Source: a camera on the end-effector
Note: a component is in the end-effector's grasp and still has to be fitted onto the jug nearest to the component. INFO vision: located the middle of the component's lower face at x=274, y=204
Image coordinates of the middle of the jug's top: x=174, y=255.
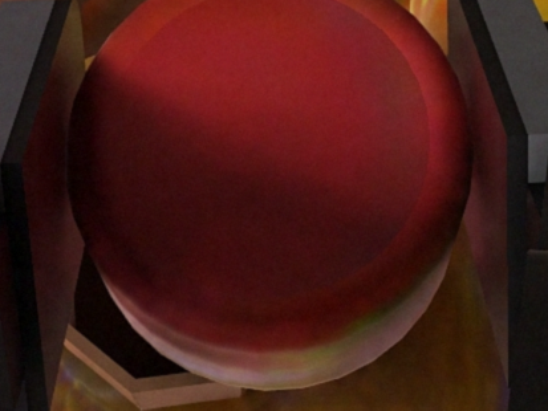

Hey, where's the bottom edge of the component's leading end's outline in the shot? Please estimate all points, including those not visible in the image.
x=271, y=392

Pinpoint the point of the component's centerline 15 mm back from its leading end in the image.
x=272, y=160

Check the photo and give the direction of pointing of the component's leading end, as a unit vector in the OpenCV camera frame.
[-0.02, 0.44, 0.90]

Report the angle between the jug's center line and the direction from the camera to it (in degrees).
12°

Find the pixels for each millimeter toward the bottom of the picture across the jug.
9.1

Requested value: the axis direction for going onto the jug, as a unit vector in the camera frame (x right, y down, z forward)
[-0.04, 0.40, 0.92]

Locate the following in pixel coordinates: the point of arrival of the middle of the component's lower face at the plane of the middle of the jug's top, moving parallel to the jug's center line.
x=273, y=250

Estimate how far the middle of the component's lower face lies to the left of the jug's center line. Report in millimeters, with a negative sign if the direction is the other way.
-11

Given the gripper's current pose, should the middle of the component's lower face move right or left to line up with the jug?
Left

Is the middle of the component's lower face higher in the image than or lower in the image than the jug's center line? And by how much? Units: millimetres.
Higher, 1 mm

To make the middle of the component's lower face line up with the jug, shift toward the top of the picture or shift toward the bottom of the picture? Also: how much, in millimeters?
Down, 1 mm

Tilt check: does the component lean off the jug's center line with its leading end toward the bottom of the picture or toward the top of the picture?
Down

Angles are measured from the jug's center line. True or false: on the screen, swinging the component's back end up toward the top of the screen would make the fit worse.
True

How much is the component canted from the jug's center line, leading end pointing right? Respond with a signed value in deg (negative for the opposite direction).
1
